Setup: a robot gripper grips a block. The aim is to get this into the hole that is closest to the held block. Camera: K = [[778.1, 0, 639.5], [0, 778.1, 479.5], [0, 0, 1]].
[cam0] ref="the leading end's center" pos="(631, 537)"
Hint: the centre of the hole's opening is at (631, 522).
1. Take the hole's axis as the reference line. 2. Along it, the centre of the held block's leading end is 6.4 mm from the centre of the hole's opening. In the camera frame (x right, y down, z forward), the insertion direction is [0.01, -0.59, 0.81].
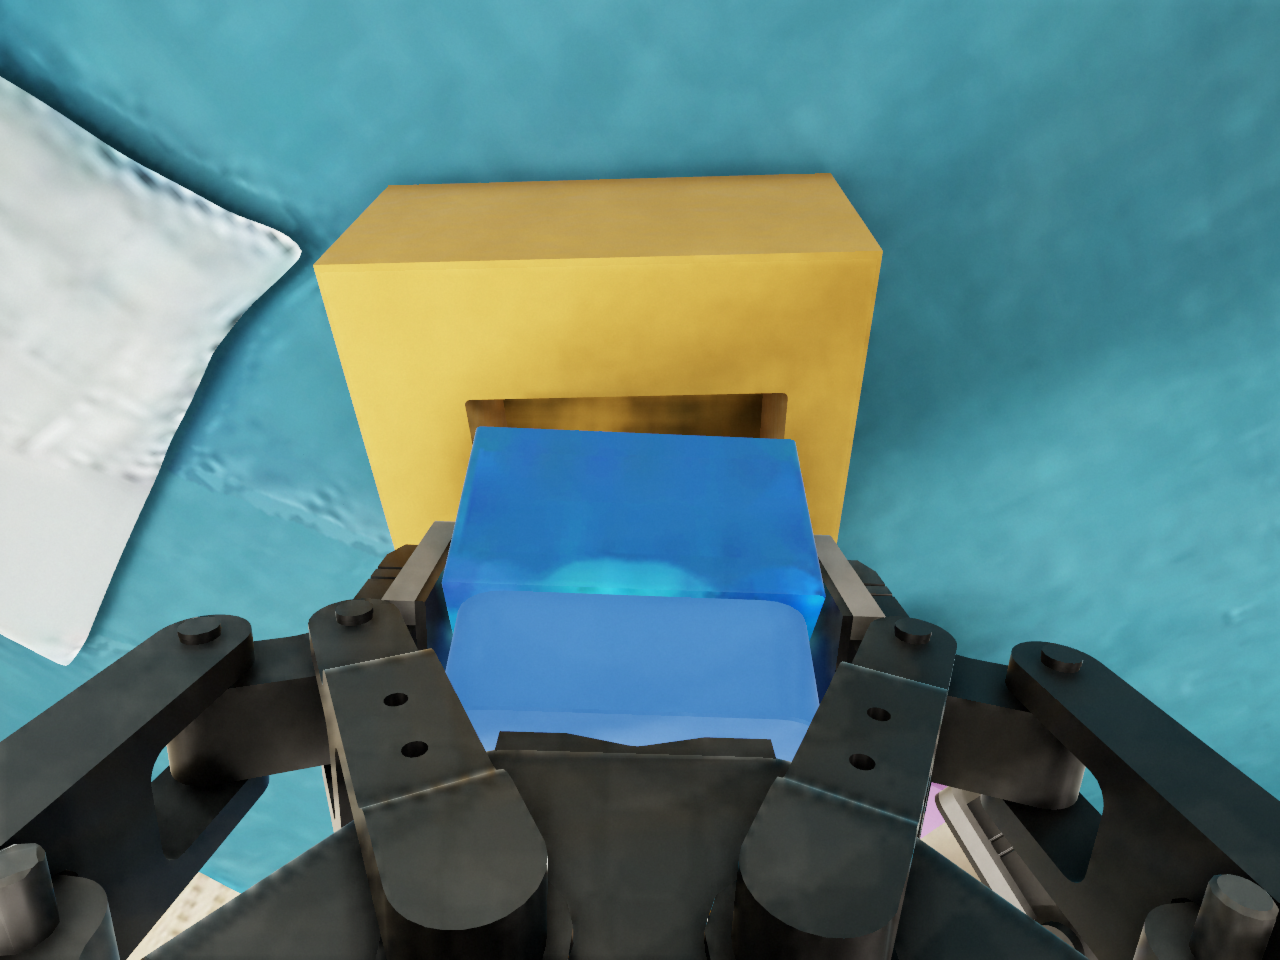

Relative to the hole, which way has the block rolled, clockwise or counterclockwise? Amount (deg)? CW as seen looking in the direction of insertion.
5° clockwise
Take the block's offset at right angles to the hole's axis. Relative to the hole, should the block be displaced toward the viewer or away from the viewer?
Away from the viewer
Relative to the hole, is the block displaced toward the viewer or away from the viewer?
Toward the viewer
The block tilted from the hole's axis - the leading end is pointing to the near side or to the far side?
Near side
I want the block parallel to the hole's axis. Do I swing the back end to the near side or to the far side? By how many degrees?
10° to the near side
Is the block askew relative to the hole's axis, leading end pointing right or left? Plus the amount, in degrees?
0°
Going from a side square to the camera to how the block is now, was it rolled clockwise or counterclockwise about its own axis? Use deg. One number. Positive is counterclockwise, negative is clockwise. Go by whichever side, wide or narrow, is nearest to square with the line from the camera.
-1
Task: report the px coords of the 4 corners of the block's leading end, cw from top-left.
(475, 425), (798, 439), (749, 622), (501, 613)
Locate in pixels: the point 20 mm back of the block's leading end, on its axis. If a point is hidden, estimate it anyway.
(629, 612)
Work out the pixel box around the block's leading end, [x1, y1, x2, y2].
[475, 425, 798, 622]
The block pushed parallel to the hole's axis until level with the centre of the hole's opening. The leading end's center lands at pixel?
(631, 519)
